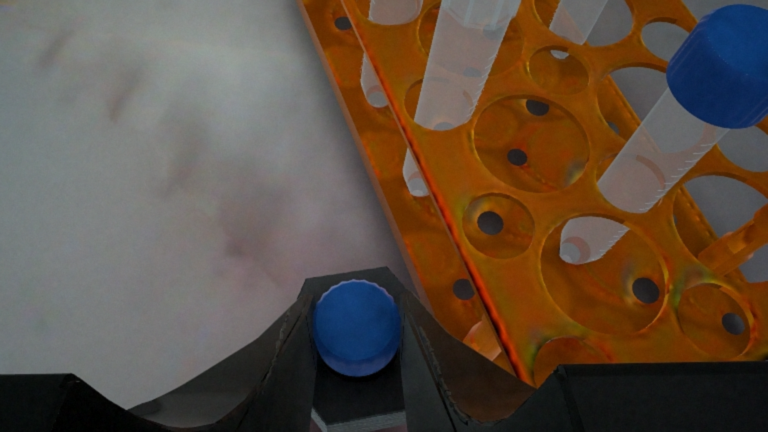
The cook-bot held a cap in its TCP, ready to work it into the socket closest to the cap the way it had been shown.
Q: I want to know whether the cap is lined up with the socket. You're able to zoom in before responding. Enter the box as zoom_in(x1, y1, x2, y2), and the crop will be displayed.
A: zoom_in(290, 250, 450, 410)
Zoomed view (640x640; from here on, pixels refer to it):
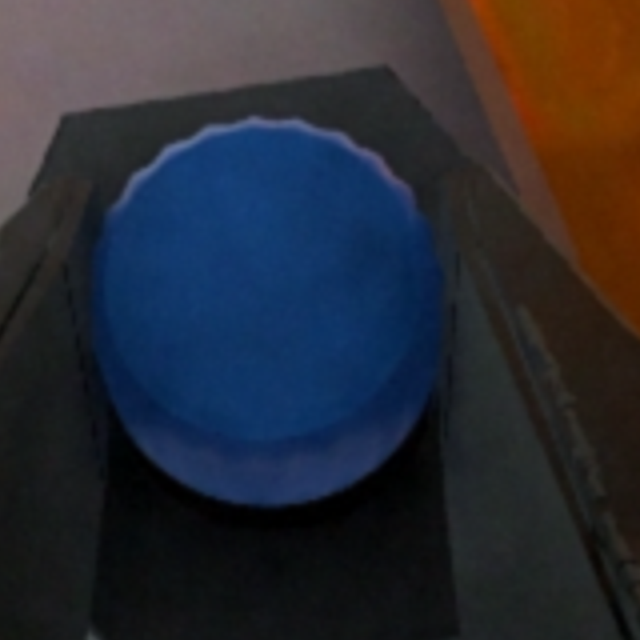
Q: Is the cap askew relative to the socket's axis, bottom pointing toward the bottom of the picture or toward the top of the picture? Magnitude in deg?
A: 1 degree up
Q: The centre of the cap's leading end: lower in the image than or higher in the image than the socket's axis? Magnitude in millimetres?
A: 0.8 mm lower
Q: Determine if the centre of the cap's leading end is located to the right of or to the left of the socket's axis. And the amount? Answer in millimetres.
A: 0.5 mm left
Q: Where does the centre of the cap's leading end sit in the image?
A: (270, 333)
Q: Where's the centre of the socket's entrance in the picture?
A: (274, 361)
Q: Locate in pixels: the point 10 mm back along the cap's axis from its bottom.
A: (265, 291)
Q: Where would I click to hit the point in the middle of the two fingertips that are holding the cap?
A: (262, 150)
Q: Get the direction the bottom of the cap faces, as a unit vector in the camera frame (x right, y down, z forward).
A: [-0.01, 0.43, 0.90]
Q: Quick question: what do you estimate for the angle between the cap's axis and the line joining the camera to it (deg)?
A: 14
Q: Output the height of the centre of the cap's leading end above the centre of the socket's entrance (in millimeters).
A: 9.7
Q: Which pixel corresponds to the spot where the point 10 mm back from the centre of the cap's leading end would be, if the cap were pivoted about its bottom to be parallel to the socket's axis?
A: (274, 286)
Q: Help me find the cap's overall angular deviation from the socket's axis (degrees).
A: 4
